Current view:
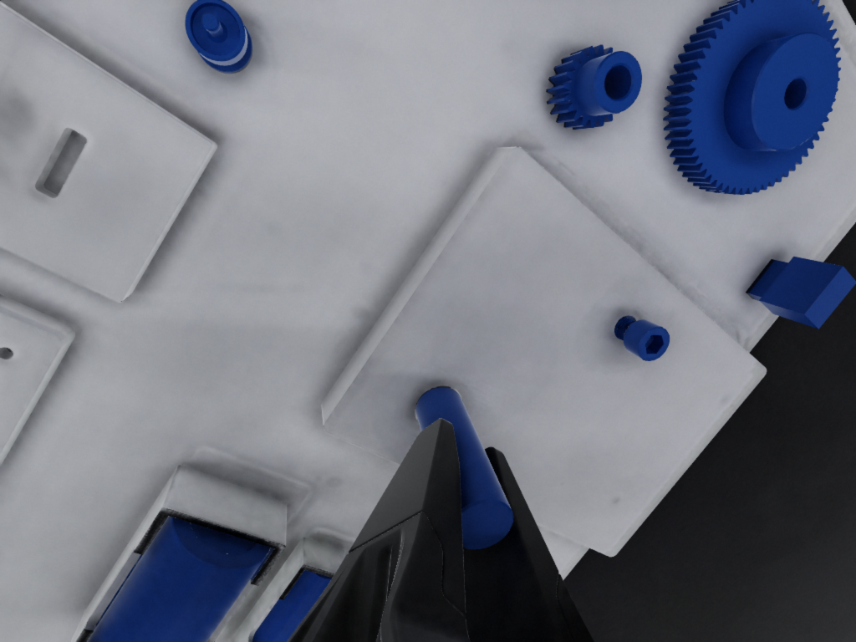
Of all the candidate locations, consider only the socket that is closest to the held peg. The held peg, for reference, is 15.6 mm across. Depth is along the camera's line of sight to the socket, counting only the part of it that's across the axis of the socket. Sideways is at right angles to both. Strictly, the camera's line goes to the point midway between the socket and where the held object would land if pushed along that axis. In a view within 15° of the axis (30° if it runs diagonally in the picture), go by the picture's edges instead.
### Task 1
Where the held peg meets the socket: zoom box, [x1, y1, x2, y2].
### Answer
[310, 320, 570, 580]
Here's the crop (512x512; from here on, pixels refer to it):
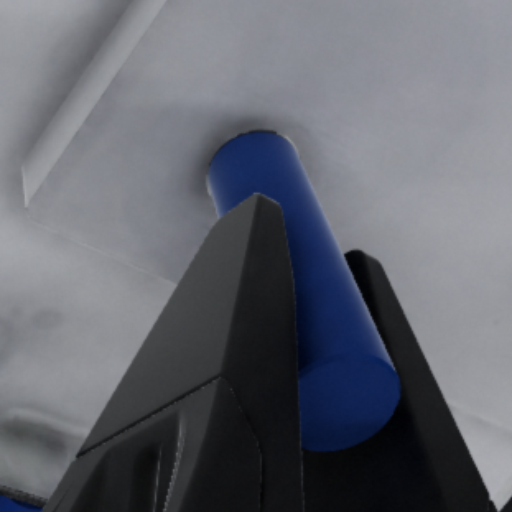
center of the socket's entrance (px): (254, 174)
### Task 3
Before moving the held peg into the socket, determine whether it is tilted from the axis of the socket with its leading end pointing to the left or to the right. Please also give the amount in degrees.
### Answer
right, 6 deg
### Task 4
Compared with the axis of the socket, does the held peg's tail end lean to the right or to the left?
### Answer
left
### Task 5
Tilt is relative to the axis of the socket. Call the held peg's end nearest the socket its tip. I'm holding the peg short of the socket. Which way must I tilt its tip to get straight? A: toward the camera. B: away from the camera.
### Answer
B
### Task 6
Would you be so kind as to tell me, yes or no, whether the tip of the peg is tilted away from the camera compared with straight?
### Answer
No
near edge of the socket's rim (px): (233, 137)
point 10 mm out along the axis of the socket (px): (272, 205)
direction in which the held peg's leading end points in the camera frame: [-0.18, -0.40, 0.90]
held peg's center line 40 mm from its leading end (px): (318, 349)
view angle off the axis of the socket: 35 deg
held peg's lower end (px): (253, 169)
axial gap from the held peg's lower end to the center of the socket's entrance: 3.3 mm
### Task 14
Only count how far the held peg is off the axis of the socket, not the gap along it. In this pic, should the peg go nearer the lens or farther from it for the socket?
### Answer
Farther
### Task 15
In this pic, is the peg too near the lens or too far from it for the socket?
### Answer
Too near
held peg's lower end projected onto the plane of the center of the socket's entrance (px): (248, 160)
